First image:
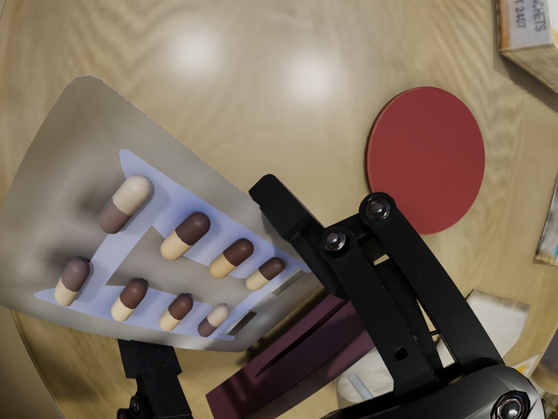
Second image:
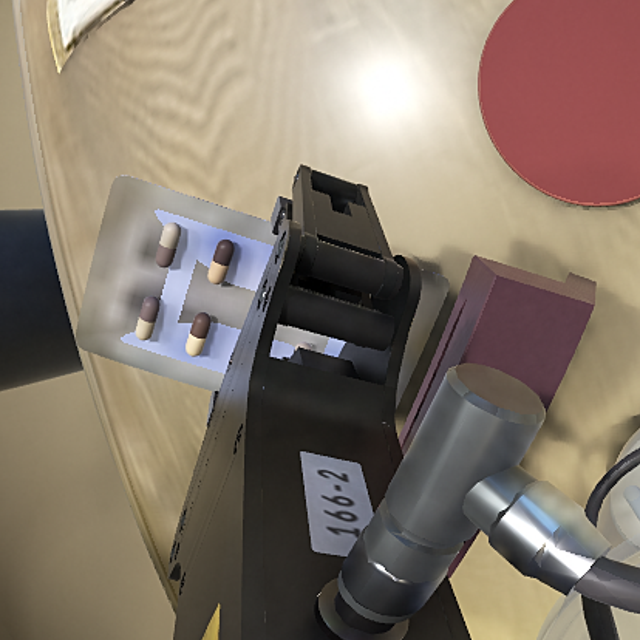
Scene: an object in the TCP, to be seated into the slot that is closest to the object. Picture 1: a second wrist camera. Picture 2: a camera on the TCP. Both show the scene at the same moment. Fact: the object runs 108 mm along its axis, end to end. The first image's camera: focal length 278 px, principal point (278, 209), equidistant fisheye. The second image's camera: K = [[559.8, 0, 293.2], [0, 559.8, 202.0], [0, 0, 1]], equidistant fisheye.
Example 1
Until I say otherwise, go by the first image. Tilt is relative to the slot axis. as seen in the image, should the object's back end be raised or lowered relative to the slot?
it should be raised.
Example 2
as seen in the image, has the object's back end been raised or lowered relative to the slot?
it's been lowered.
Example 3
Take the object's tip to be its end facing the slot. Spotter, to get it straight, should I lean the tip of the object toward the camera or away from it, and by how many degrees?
Toward the camera, 6°
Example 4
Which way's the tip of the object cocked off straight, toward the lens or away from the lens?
Away
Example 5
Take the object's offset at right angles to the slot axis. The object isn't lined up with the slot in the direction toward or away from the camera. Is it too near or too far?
Too far
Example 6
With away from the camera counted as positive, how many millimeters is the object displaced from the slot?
7.3 mm
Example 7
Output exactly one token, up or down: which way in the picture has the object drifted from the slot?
up
